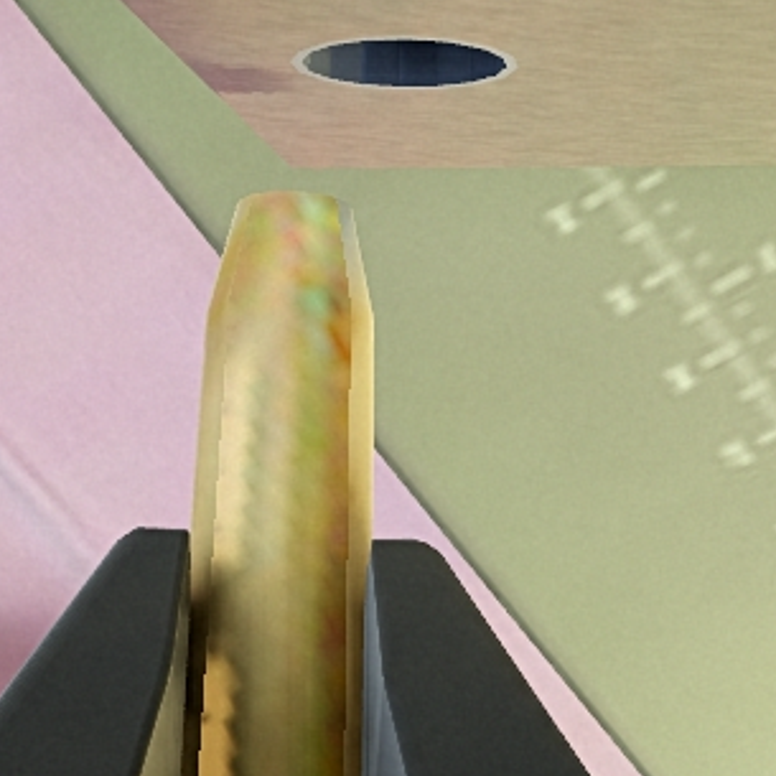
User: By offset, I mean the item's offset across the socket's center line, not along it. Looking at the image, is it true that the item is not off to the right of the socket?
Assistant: Yes

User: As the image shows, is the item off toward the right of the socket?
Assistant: No

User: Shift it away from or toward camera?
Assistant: Toward

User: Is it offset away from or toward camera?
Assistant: Away

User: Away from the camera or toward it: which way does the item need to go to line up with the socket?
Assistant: toward

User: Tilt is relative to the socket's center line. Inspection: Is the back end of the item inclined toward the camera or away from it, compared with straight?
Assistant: The back end is inclined 6° toward the camera.
